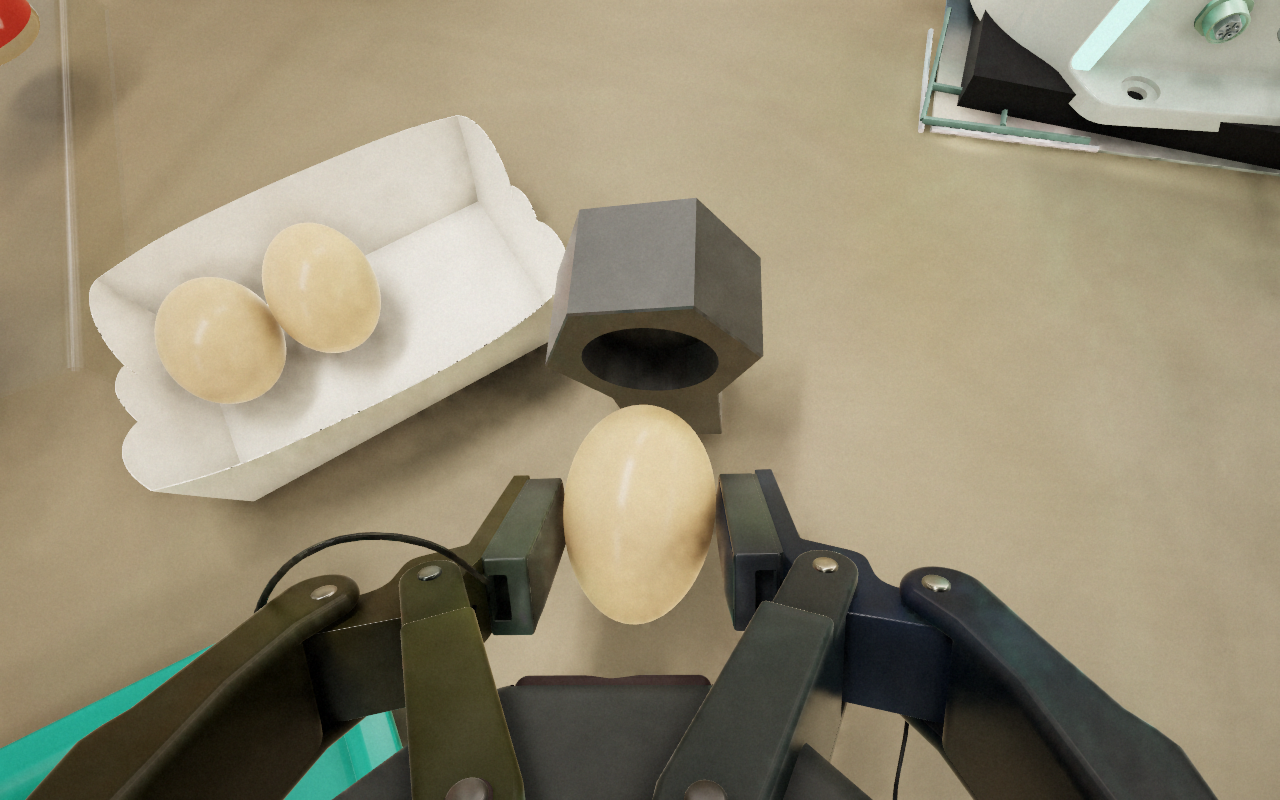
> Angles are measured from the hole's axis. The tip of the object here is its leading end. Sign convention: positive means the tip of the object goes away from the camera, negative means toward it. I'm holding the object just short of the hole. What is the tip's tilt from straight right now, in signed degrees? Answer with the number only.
-7.7
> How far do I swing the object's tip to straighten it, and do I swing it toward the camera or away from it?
7.7°, away from the camera
